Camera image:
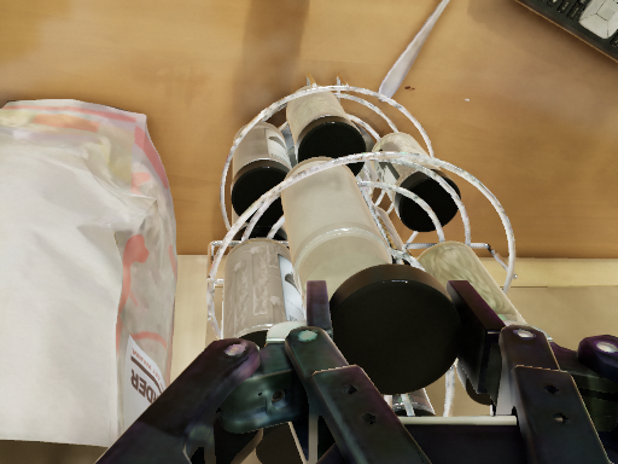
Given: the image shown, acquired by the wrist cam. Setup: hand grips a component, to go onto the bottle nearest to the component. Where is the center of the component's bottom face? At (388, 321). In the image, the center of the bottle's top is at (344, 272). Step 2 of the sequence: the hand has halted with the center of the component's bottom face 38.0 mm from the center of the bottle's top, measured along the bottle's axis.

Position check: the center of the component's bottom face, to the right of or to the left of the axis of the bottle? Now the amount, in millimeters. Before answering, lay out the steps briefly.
Leading end at (388, 321), bottle at (344, 272)
Gap along the axis ≈ 38.0 mm
Pushed straight on, it lands at (363, 258)
Its miss has a component of 23.3 px to the right
Scale that way ≈ 2.37 px/mm
Offset = 23.3 / 2.37 = 9.8 mm
Final answer: right, 9.8 mm

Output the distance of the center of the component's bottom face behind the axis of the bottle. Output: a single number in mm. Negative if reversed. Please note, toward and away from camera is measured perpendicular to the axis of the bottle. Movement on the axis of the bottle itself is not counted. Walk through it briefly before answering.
Leading end at (388, 321), bottle at (344, 272)
Gap along the axis ≈ 38.0 mm
Pushed straight on, it lands at (363, 258)
Its miss has a component of 6.5 px toward the viewer
Scale that way ≈ 1.85 px/mm
Offset = 6.5 / 1.85 = 3.5 mm
Final answer: -3.5

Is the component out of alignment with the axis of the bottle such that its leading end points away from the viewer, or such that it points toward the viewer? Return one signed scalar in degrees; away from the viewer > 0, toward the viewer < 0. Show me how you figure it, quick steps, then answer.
If it were straight, the component would be seen about 47° from end-on
It's seen about 34° from end-on
Its rear end leans 47 - 34 = 13° toward the viewer, so its leading end points away from the viewer
Final answer: 13

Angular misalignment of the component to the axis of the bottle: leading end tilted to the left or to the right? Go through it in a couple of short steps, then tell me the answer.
Leading end at (388, 321)
10 mm back along its center line: (393, 337)
If it were straight, that would be at (397, 341)
The difference has a component of 2.2 px to the left
At about 3.02 px/mm, that's 2.2 / 3.02 = 0.7 mm
Its rear end leans asin(0.7 / 10) = 4° that way, so its leading end points to the right
Final answer: right
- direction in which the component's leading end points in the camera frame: [0.01, -0.37, 0.93]
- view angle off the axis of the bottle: 39°
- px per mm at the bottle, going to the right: 2.3
